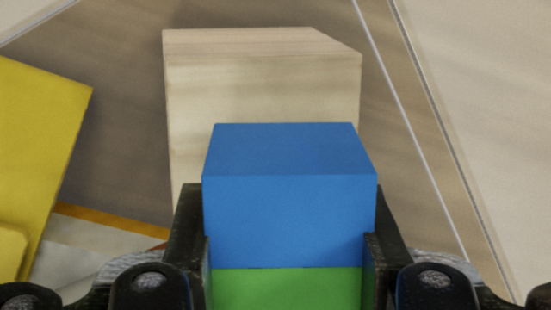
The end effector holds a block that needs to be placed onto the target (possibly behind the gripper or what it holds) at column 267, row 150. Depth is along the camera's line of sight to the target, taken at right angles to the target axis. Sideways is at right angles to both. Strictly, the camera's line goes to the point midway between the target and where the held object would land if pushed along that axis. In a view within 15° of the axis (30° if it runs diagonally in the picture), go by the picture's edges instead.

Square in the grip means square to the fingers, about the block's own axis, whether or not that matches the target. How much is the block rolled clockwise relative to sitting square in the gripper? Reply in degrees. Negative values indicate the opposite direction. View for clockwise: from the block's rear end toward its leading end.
0
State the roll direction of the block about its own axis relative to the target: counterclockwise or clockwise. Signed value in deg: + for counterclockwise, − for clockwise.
1
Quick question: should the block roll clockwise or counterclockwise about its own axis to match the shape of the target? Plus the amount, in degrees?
Clockwise, 1°
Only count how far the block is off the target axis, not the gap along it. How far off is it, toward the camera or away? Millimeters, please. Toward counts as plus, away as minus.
-7 mm
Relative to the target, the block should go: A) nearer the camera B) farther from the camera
A
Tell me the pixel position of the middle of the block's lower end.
(283, 201)
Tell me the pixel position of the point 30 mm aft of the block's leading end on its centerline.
(288, 266)
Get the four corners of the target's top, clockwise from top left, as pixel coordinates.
(163, 58), (364, 52), (353, 228), (174, 243)
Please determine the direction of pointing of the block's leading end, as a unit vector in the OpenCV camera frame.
[-0.03, -0.35, 0.94]
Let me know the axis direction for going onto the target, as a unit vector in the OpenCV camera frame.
[-0.19, -0.34, 0.92]
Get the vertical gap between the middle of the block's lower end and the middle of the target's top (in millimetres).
17 mm
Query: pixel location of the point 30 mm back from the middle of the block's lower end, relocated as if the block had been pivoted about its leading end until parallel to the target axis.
(314, 263)
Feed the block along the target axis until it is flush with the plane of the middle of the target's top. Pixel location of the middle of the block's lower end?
(270, 175)
